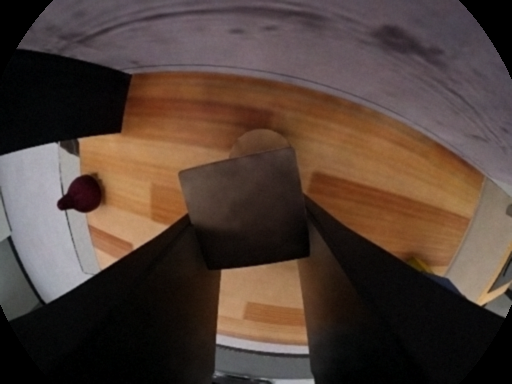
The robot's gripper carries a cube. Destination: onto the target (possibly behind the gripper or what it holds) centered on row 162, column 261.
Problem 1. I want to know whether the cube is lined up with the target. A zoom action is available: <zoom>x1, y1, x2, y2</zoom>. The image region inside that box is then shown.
<zoom>150, 90, 350, 290</zoom>
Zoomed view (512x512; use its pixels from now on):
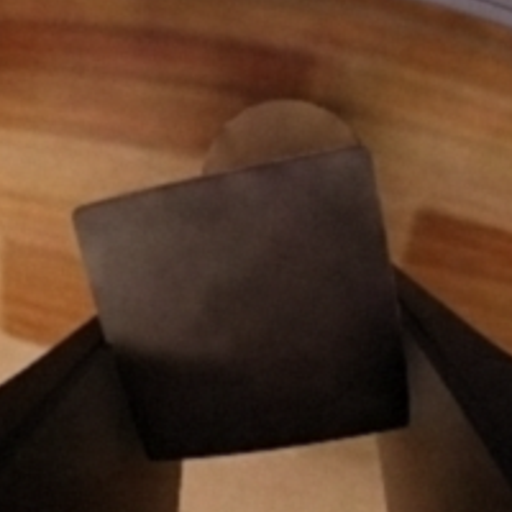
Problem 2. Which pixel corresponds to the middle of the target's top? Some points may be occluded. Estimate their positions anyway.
[286, 186]
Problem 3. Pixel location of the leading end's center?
[256, 288]
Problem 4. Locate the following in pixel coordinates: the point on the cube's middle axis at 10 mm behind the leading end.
[248, 316]
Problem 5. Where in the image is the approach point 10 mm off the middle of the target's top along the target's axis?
[283, 196]
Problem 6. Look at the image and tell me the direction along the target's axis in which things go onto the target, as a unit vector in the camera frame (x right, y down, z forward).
[0.07, -0.30, 0.95]
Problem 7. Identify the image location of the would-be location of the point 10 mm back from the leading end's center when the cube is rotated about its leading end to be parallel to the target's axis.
[246, 323]
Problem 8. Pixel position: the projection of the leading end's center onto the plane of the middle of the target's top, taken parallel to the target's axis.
[272, 232]
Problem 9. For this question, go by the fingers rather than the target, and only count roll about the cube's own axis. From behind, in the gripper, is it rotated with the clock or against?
against
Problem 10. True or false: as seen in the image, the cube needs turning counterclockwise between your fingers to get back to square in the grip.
False
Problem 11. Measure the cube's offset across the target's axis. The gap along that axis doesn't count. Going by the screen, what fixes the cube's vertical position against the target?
Bring it higher
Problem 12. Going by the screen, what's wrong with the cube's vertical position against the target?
It's low
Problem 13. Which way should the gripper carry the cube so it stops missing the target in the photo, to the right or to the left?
It should carry it to the right.
